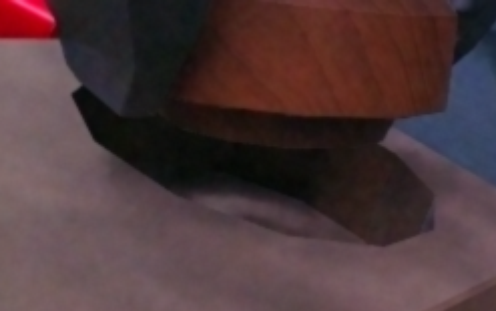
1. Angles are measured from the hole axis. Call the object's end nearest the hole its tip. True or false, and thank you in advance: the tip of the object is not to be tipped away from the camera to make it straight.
False

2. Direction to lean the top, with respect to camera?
Toward the camera.

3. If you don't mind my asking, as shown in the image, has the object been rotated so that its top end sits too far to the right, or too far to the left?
Its top end sits 14° too far to the left.

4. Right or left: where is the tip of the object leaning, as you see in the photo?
right

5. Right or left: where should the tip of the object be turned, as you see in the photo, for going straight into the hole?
left
